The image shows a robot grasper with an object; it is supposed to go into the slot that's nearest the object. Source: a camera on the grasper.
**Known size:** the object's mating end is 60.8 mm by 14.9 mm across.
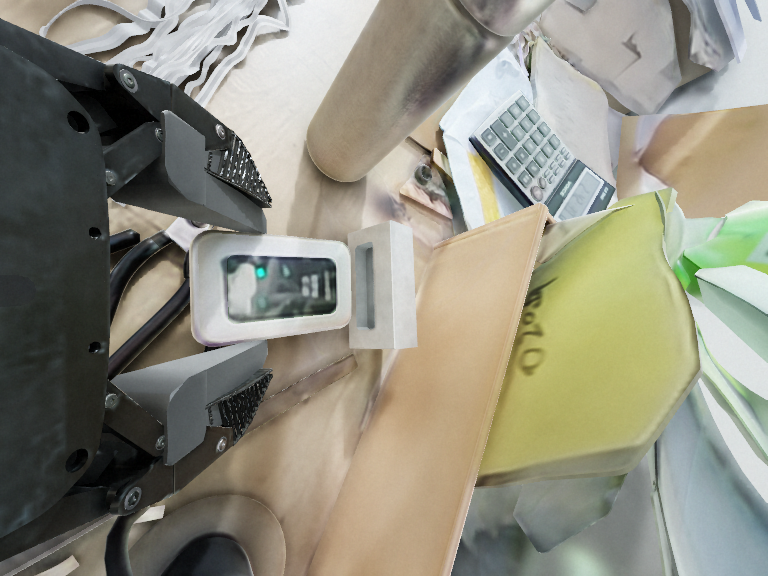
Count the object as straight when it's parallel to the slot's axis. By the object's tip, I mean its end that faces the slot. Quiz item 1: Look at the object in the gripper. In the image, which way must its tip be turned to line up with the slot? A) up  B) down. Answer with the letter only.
B
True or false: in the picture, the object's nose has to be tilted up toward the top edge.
False
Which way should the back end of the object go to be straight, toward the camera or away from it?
Toward the camera, by 8°.
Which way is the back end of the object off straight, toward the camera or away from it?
Away from the camera, by 8°.
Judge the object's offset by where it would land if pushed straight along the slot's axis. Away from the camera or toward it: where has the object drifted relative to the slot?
Away from it
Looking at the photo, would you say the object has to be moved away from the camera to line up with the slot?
No
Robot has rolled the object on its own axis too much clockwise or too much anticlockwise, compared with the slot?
clockwise
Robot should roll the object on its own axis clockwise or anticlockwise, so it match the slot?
anticlockwise
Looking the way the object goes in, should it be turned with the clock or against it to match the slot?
Against it
